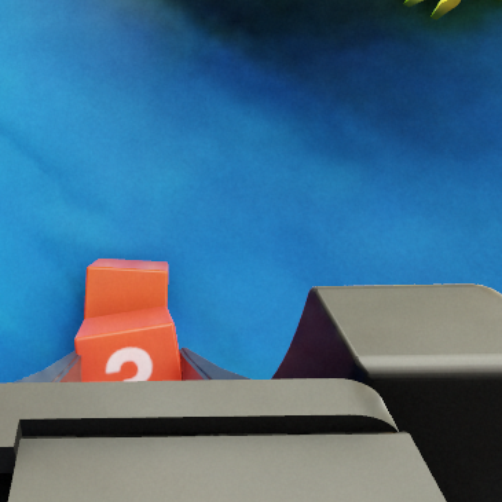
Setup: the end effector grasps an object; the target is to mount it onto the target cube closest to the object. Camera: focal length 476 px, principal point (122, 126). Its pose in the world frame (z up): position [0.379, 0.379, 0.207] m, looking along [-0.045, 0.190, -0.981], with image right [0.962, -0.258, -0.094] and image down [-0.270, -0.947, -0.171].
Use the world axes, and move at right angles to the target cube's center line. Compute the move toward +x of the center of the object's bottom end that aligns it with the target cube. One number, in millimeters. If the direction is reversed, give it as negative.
1.4

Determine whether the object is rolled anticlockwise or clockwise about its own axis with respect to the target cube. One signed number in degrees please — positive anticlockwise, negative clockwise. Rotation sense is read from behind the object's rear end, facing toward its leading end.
11

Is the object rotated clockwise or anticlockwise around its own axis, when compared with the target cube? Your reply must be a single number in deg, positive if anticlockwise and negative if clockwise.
11

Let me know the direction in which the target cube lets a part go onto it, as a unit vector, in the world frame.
[0.00, 0.00, -1.00]

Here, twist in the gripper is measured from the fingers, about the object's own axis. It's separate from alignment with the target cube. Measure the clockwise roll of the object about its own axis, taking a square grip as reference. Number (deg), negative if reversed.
-8

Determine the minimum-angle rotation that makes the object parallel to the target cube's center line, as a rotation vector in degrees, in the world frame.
[0, -5, 0]

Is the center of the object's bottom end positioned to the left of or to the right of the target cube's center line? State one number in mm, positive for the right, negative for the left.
2.4

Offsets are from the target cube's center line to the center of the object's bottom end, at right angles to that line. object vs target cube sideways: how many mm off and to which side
2.4 mm, right

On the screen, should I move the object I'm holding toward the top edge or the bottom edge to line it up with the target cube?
top

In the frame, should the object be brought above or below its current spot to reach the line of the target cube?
Above
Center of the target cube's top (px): (125, 311)
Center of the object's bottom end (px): (131, 356)
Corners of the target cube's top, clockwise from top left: (85, 265), (168, 270), (166, 359), (81, 353)
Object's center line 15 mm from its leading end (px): (131, 369)

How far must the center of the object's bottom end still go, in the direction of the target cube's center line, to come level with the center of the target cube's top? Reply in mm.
Unclear from nearly end-on: probably 0 to 5 mm. A look from the side would settle it.
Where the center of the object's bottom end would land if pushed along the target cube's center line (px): (132, 354)
